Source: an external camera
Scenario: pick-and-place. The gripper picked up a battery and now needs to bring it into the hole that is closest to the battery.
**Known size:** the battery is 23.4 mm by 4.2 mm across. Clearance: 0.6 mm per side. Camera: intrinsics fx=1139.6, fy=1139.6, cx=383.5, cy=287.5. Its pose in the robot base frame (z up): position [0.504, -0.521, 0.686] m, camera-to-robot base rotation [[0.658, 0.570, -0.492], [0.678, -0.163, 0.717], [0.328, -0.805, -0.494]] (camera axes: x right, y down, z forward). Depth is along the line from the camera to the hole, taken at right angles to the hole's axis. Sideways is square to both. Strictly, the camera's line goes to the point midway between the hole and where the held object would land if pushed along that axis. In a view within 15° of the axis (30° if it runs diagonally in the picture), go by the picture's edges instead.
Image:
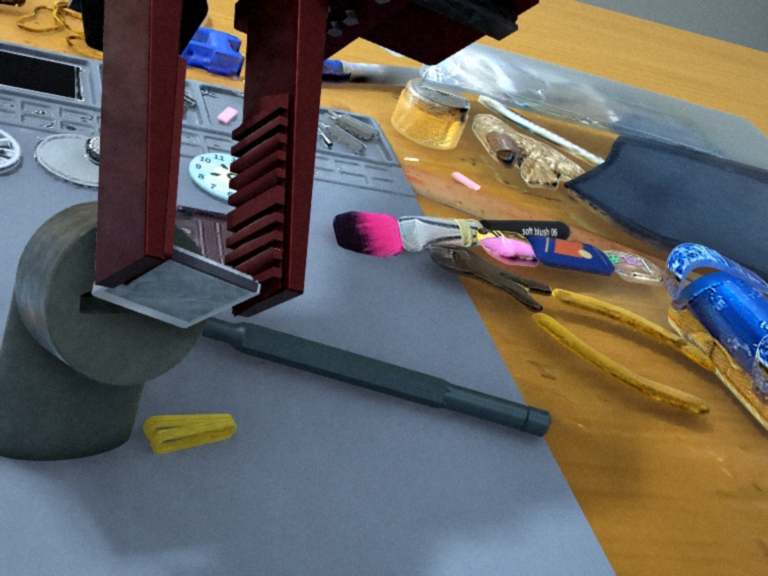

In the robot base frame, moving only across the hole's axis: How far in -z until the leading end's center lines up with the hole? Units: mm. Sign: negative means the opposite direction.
1

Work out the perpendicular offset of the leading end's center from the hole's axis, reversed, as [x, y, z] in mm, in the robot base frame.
[0.6, 1.3, -0.5]

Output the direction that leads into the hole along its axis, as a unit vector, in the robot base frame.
[-0.88, 0.23, -0.42]

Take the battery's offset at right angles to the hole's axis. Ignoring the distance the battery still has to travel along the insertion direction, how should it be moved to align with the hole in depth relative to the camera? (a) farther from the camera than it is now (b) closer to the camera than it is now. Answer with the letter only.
a

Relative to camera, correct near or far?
Far

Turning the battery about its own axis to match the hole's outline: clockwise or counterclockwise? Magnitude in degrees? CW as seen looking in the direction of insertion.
Counterclockwise, 21 degrees

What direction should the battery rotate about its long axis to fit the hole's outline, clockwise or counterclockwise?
Counterclockwise

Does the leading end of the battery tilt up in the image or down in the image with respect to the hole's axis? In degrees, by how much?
Down, 26 degrees

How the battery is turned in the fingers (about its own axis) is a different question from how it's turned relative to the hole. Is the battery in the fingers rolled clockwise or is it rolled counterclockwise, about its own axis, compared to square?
Clockwise

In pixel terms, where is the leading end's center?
(140, 305)

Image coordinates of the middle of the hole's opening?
(133, 301)

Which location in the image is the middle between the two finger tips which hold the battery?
(200, 284)

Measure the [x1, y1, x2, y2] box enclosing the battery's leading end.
[90, 281, 187, 329]

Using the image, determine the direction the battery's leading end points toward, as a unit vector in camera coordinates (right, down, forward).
[-0.63, 0.26, 0.74]

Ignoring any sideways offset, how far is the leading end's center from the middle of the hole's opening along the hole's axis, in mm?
8 mm

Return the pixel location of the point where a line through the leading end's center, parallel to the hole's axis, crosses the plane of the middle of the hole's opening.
(127, 298)

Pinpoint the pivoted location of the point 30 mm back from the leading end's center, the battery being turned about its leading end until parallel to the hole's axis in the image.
(199, 337)
